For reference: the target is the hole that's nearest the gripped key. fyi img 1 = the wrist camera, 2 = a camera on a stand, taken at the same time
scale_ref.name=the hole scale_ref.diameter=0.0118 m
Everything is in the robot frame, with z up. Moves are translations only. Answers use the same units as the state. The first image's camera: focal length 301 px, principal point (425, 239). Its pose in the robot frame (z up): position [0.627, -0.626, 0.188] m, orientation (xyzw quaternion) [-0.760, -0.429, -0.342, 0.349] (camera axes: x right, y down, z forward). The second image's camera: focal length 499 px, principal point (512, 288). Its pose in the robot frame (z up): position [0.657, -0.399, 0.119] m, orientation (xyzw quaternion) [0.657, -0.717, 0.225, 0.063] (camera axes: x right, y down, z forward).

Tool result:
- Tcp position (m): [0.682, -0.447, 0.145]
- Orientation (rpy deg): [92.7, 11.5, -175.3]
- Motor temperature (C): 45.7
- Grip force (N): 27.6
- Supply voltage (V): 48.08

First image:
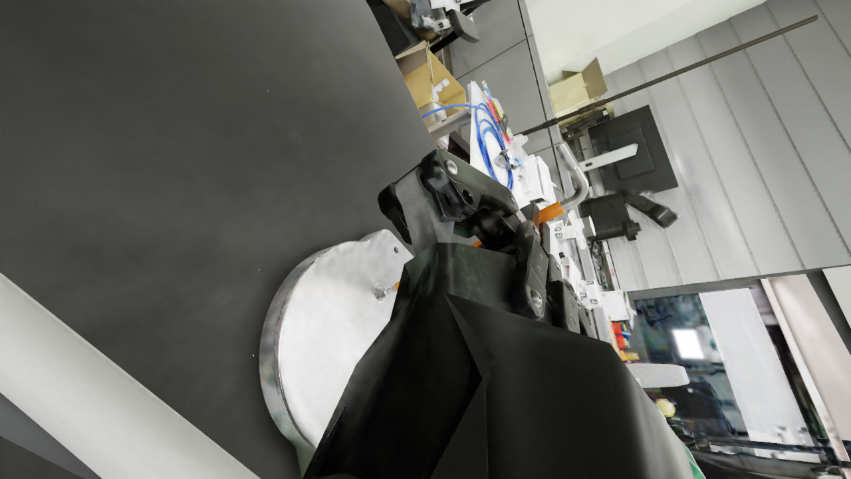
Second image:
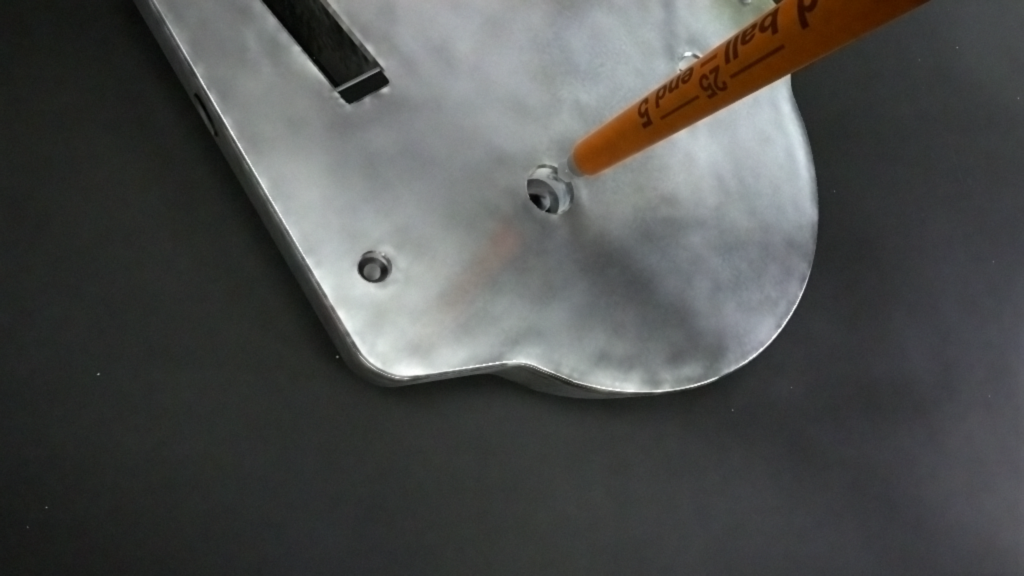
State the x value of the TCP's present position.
0.682
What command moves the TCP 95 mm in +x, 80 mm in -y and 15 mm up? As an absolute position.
[0.777, -0.527, 0.160]
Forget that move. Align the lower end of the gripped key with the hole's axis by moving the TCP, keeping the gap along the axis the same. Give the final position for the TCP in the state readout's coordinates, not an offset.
[0.681, -0.447, 0.145]
